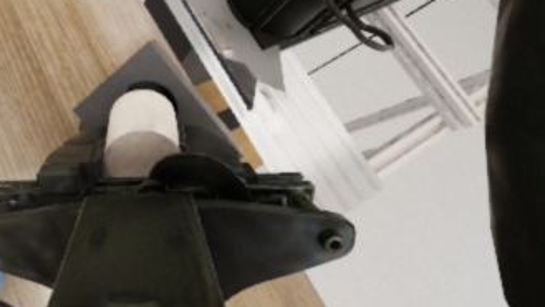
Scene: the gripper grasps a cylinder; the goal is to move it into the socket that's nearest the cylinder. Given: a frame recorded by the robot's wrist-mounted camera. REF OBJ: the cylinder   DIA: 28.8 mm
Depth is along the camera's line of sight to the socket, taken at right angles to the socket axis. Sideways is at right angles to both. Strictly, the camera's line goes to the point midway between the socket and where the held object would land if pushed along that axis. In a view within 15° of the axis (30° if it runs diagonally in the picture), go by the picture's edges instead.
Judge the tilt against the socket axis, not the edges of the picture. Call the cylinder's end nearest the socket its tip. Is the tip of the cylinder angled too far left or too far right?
Too far left
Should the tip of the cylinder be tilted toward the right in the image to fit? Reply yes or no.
yes
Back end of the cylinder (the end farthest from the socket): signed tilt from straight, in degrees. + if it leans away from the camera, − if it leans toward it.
10°
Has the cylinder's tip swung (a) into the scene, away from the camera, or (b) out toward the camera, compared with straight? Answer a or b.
b
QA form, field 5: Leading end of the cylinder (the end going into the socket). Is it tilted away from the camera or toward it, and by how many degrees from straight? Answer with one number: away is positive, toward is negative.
-10°
